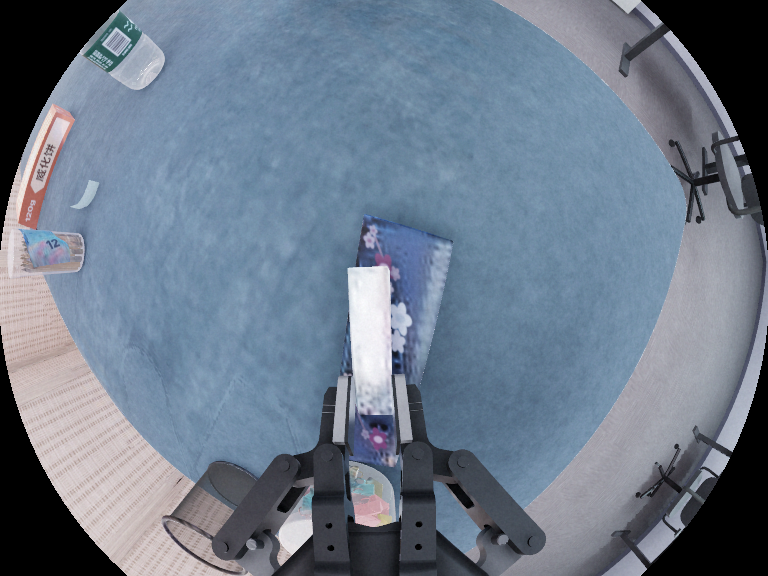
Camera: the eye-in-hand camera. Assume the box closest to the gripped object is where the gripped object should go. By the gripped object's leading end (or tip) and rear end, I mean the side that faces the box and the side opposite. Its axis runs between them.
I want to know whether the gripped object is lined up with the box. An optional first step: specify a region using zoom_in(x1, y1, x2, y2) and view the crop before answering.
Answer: zoom_in(150, 10, 610, 470)
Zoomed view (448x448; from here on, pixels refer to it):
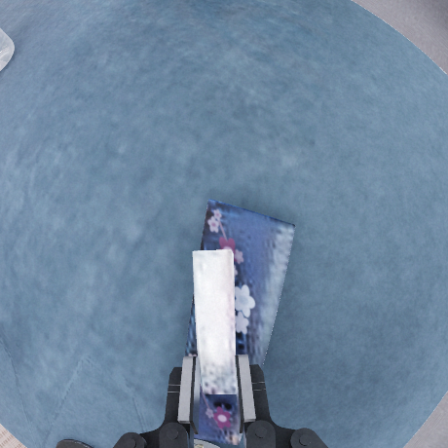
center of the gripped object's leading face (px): (215, 324)
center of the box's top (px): (225, 341)
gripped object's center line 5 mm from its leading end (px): (215, 326)
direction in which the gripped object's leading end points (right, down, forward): [-0.02, -0.06, 1.00]
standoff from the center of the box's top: 16.3 mm
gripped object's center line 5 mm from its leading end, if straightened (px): (215, 326)
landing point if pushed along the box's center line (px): (216, 316)
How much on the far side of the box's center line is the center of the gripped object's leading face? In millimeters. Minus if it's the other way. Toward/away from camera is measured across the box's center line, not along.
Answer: -15.6
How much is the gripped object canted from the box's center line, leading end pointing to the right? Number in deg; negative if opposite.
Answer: -1
